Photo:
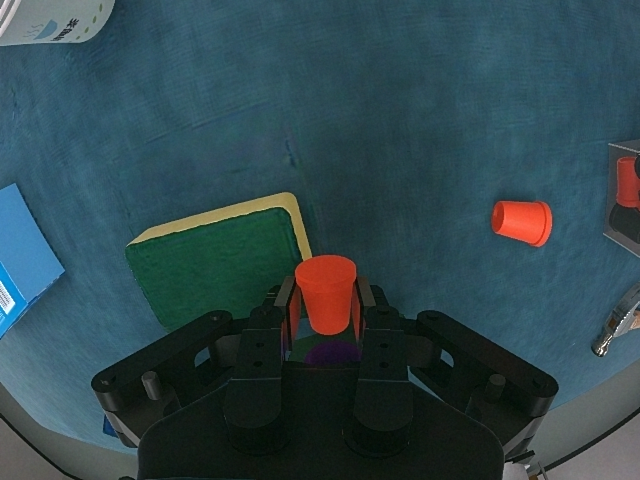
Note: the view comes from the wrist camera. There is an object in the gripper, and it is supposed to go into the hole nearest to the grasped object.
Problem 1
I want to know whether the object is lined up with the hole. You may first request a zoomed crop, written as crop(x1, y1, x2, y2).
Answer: crop(260, 240, 450, 430)
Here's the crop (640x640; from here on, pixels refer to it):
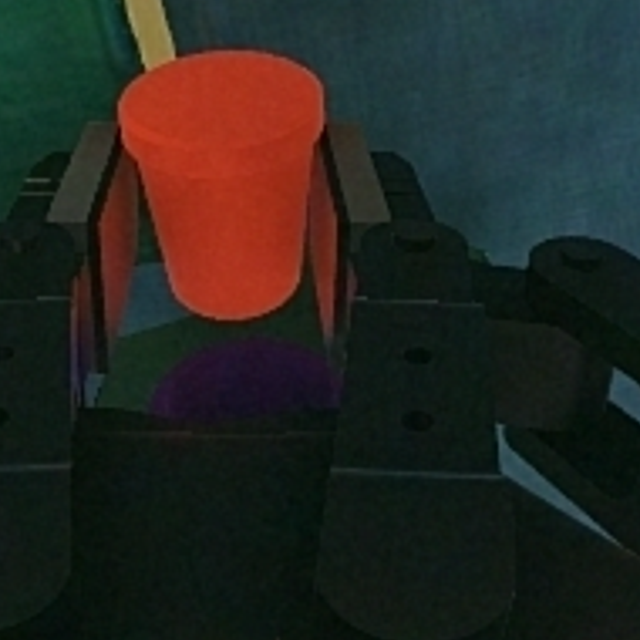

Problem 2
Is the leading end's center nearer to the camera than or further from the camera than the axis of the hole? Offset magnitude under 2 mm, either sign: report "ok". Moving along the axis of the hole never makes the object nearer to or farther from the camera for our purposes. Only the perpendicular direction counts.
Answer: Further

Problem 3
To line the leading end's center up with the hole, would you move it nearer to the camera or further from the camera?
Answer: Nearer

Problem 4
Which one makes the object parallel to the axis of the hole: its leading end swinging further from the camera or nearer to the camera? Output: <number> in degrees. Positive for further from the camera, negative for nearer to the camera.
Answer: 2

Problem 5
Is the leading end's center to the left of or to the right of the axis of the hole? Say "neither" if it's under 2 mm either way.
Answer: neither

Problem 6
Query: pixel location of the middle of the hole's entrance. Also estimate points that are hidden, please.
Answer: (251, 407)

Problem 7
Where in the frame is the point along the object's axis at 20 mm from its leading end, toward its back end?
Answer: (226, 175)

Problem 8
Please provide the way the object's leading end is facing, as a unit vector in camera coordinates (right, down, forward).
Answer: [0.08, 0.92, 0.38]

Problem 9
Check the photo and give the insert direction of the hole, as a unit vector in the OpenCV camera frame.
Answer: [0.08, 0.91, 0.41]

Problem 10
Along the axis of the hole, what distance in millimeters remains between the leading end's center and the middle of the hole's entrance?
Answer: 17.9 mm

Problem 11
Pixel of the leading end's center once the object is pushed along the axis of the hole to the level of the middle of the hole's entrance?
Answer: (242, 360)
